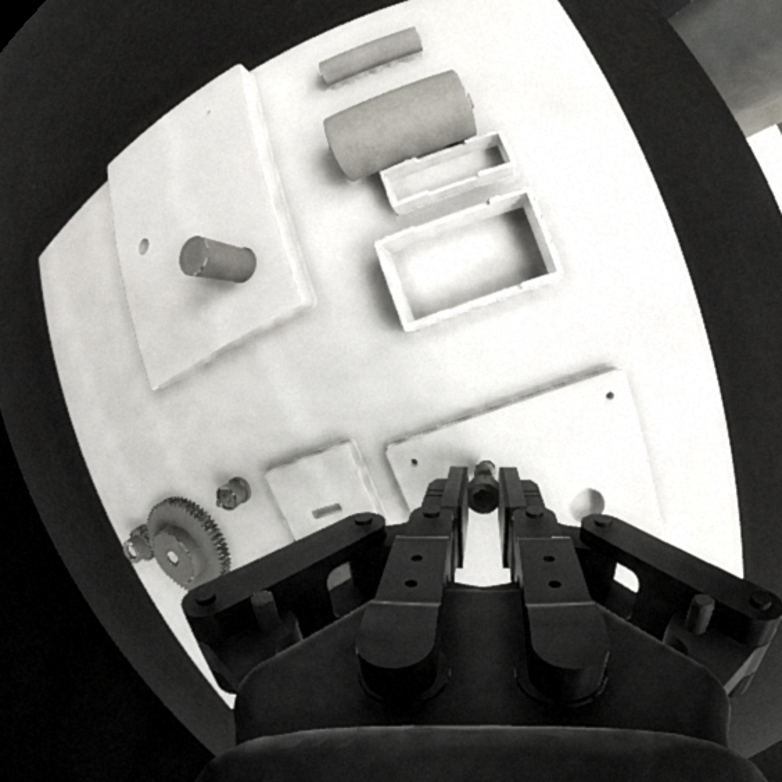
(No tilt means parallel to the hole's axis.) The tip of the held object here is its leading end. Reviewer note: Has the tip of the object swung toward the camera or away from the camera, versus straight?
The tip has swung 3° toward the camera.
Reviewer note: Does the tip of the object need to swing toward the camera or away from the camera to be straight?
The tip needs to swing 3° away from the camera.
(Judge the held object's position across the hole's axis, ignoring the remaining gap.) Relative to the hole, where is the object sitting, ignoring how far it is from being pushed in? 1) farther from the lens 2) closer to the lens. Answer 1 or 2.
2
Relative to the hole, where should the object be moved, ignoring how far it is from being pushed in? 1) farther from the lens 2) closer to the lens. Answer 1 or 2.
1
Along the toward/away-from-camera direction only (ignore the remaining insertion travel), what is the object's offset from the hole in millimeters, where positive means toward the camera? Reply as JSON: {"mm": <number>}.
{"mm": 1.6}
